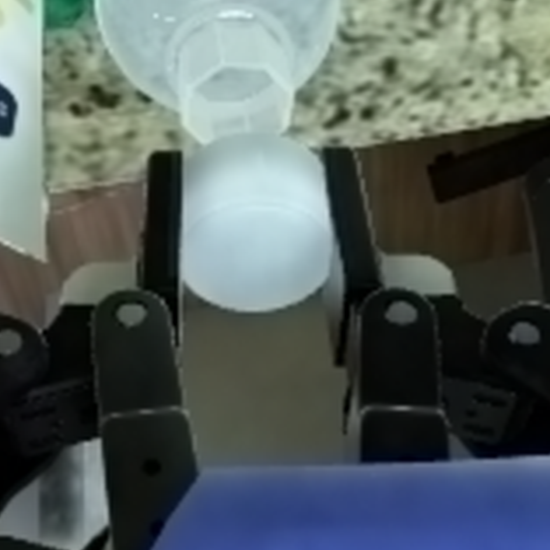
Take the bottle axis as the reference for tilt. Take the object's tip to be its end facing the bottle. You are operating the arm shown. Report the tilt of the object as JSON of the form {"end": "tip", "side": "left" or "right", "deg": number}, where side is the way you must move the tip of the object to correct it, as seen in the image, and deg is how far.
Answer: {"end": "tip", "side": "left", "deg": 5.1}

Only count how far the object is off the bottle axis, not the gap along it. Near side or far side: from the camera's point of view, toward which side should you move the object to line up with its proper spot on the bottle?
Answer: Near side

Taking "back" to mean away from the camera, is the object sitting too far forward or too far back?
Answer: too far back

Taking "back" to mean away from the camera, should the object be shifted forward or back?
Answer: forward
